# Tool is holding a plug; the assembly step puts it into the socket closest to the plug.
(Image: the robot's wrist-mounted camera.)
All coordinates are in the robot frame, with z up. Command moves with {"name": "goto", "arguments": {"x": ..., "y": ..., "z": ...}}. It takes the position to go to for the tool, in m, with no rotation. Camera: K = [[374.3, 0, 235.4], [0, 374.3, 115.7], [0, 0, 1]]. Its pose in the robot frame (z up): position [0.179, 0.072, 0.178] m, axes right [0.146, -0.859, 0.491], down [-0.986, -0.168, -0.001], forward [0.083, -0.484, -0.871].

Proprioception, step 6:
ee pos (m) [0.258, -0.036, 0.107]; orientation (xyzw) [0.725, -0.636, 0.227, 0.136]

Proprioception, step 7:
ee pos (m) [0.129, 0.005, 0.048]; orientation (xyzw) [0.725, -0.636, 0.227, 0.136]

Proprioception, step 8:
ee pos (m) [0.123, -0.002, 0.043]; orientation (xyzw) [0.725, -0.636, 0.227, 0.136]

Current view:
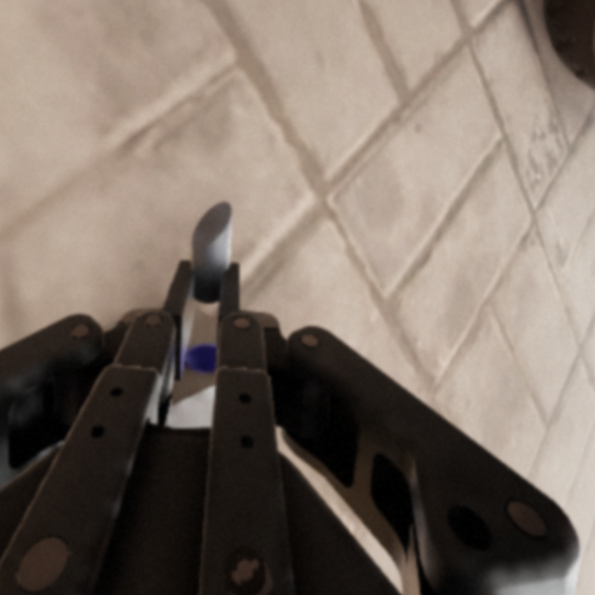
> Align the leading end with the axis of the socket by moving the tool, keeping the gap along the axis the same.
{"name": "goto", "arguments": {"x": 0.123, "y": -0.002, "z": 0.045}}
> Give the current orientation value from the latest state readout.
[0.725, -0.636, 0.227, 0.136]
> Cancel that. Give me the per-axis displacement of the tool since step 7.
[-0.006, -0.007, -0.005]
